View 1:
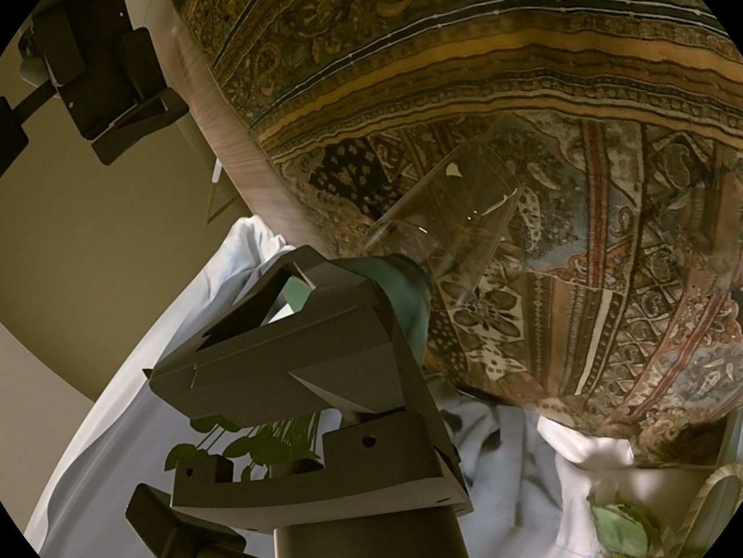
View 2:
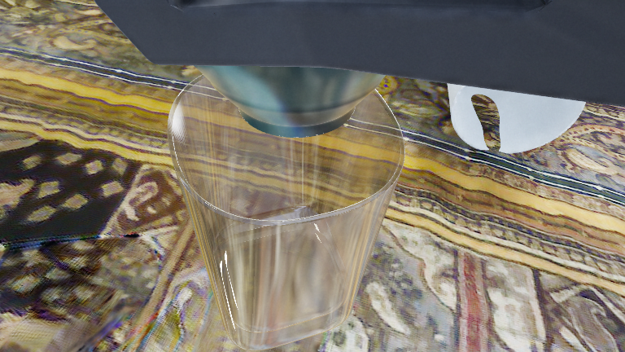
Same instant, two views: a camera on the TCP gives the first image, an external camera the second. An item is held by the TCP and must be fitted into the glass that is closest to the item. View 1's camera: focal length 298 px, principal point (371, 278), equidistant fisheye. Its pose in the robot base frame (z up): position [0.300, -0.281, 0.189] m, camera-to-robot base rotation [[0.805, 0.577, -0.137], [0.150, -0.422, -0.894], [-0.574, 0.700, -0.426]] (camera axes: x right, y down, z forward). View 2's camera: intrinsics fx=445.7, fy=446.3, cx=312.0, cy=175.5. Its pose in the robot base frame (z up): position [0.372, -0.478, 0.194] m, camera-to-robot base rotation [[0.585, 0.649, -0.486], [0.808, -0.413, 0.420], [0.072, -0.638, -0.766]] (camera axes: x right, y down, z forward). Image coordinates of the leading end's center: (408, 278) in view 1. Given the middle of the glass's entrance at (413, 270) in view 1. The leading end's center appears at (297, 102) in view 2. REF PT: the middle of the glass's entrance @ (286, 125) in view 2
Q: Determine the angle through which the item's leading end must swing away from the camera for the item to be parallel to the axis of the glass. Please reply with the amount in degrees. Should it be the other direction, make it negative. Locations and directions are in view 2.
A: 7
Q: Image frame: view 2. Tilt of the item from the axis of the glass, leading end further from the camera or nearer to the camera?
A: Nearer
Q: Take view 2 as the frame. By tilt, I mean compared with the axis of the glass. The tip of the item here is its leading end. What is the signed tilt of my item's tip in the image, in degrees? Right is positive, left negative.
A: 4°
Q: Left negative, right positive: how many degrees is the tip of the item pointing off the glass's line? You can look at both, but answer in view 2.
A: 4°
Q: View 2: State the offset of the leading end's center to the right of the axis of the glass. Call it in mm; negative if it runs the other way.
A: 2.7
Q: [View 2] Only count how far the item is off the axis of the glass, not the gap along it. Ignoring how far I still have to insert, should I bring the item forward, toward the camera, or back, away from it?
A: I should bring it forward.
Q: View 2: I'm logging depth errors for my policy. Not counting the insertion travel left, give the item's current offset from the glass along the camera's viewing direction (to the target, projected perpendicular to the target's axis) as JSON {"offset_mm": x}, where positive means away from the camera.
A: {"offset_mm": 1.5}
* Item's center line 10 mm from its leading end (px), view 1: (396, 289)
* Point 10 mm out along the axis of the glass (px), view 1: (404, 283)
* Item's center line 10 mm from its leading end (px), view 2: (296, 70)
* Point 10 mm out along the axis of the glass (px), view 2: (287, 99)
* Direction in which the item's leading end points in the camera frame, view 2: [-0.01, 0.73, 0.68]
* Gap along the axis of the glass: 7.8 mm
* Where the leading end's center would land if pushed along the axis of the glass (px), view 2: (295, 122)
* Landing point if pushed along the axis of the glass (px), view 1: (415, 268)
